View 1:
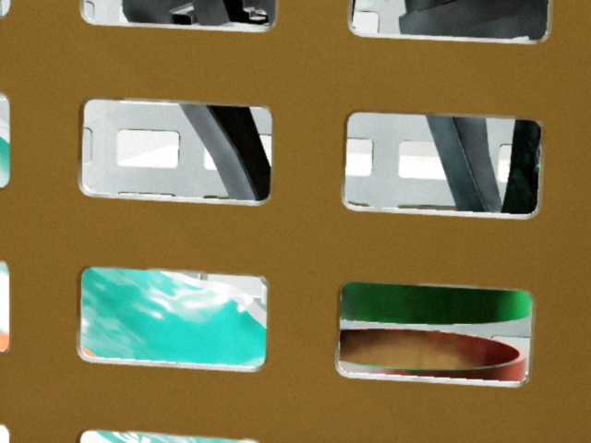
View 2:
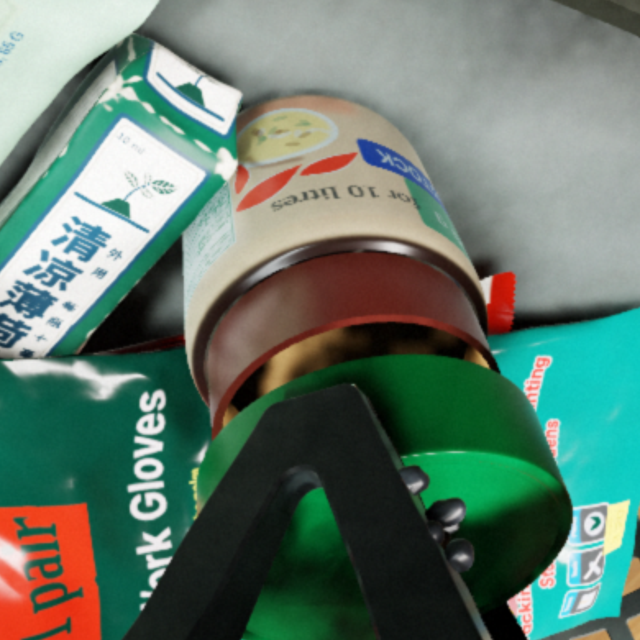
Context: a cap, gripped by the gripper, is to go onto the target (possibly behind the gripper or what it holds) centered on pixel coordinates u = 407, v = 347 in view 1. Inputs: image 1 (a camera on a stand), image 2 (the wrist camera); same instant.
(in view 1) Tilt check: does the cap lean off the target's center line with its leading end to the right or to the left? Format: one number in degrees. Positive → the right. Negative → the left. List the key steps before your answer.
Leading end at [396, 305]
10 mm back along its center line: [398, 265]
If it were straight, that would be at [398, 265]
The difference has a component of 0.2 px to the left
At about 4.05 px/mm, that's 0.2 / 4.05 = 0.0 mm
Its back end leans asin(0.0 / 10) = 0° that way
Answer: 0
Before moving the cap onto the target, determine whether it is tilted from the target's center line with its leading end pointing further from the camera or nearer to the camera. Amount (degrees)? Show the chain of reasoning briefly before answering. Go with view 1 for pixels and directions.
If it were straight, the cap would be seen about 81° from end-on
It's seen about 83° from end-on
Its back end leans 83 - 81 = 2° further from the camera, so its leading end points nearer to the camera
Answer: 2° nearer
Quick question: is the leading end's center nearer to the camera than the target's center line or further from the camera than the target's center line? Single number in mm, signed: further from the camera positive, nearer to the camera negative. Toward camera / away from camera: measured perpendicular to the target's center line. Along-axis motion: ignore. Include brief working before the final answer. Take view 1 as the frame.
View 1: leading end at [396, 305], target at [407, 347]
View 2: leading end at [377, 476], target at [365, 425]
Let g be the gap along the axis, d the offset away from view 1's camera, and s the offset to the right in view 1
s ≈ -3.2 mm
In view 1 it looks 10.2 mm out along the axis: 0.98 g + 0.17 d = 10.2
In view 2 it looks -0.2 mm across the axis (right is positive): -0.89 d + 0.46 s = -0.2
Solving: g = 10.7 mm, d = -1.4 mm
Answer: -1.4
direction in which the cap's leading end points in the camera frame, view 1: [-0.03, 1.00, 0.08]
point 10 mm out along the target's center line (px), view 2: [374, 464]
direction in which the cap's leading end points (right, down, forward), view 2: [-0.25, -0.71, 0.66]
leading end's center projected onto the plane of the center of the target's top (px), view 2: [366, 435]
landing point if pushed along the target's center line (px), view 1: [394, 347]
